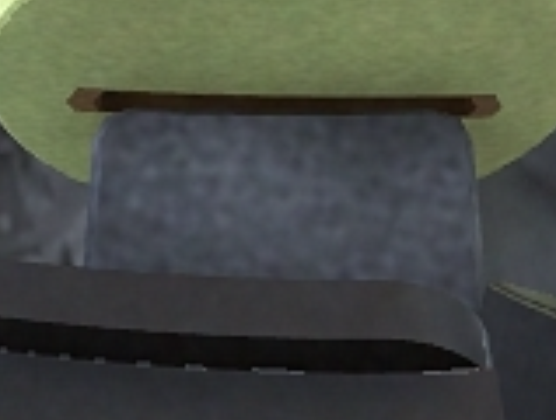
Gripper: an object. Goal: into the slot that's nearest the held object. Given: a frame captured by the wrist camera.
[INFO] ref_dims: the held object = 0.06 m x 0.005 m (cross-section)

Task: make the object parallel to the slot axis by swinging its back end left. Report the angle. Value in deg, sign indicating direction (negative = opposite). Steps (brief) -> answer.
Leading end at (283, 110)
20 mm back along its center line: (284, 230)
If it were straight, that would be at (286, 225)
The difference has a component of 2.0 px left
At about 6.69 px/mm, that's 2.0 / 6.69 = 0.3 mm
Its back end leans asin(0.3 / 20) = 1° that way, so its leading end points right
Answer: -1
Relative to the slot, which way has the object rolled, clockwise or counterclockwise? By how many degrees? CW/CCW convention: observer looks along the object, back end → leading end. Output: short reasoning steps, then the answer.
Across its leading end, its midline runs from (110, 106) to (454, 107)
Matched to the slot, that would run from (109, 103) to (453, 110)
So it's rolled about 3° counterclockwise
Answer: 3° counterclockwise
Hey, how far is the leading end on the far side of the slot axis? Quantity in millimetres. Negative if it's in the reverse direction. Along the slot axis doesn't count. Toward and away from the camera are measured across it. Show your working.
Leading end at (283, 110), slot at (287, 107)
Gap along the axis ≈ 0.5 mm
Pushed straight in, it lands at (283, 107)
Its miss has a component of 0.0 px farther from the camera
Scale that way ≈ 2.91 px/mm
Offset = 0.0 / 2.91 = 0.0 mm
Answer: 0.0
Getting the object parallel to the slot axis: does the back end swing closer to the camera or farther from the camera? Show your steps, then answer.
Leading end at (283, 110)
20 mm back along its center line: (284, 230)
If it were straight, that would be at (286, 225)
The difference has a component of 5.7 px farther from the camera
At about 2.4 px/mm, that's 5.7 / 2.4 = 2.4 mm
Its back end leans asin(2.4 / 20) = 7° that way, so its leading end points closer to the camera
Answer: closer
